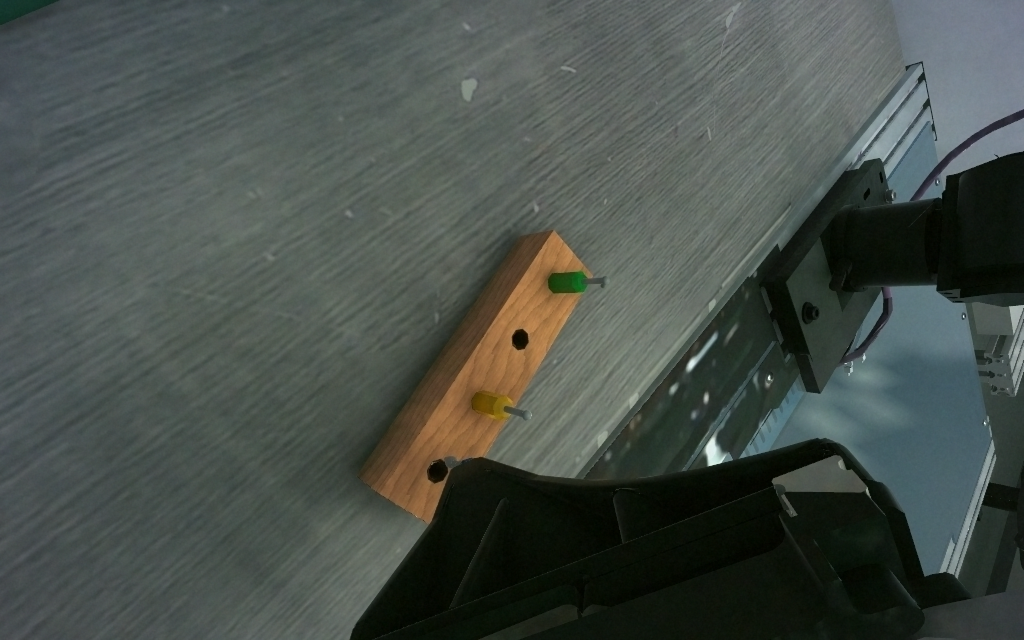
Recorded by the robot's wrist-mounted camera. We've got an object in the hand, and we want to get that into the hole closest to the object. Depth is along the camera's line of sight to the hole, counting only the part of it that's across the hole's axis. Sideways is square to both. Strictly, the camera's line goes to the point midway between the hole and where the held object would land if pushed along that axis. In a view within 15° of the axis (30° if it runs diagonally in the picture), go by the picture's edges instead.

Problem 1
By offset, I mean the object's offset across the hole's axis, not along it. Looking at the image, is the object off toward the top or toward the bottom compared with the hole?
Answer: It's off toward the top of the image.
